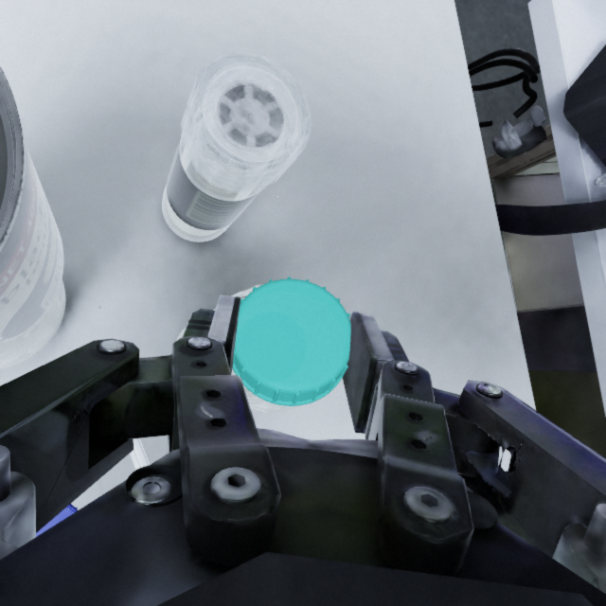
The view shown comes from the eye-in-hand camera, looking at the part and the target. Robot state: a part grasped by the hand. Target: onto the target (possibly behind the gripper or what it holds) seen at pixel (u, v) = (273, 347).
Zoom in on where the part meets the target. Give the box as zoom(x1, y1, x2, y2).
zoom(160, 250, 410, 500)
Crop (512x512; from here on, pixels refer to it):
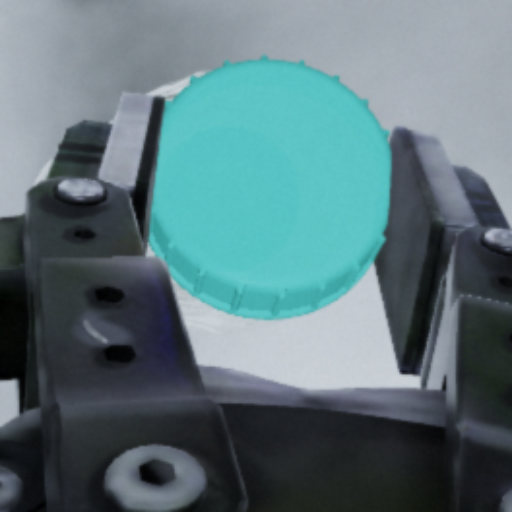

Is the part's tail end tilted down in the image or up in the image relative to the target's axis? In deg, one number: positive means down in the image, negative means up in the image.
-20

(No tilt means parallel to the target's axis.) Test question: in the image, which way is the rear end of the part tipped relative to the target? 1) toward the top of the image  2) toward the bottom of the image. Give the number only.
1

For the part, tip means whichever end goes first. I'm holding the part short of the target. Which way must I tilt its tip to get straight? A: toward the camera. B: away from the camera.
A

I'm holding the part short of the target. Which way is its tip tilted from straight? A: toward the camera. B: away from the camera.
B

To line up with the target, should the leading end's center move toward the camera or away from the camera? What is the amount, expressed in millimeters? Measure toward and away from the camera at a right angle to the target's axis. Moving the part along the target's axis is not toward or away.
0 mm
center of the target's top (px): (232, 199)
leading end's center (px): (264, 194)
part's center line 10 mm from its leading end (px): (272, 170)
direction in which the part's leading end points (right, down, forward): [-0.14, 0.44, 0.89]
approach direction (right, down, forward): [-0.35, 0.11, 0.93]
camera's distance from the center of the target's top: 19.0 cm
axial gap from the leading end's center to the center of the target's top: 19 mm
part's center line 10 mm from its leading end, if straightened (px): (286, 192)
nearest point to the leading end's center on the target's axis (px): (267, 196)
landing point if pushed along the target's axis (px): (229, 198)
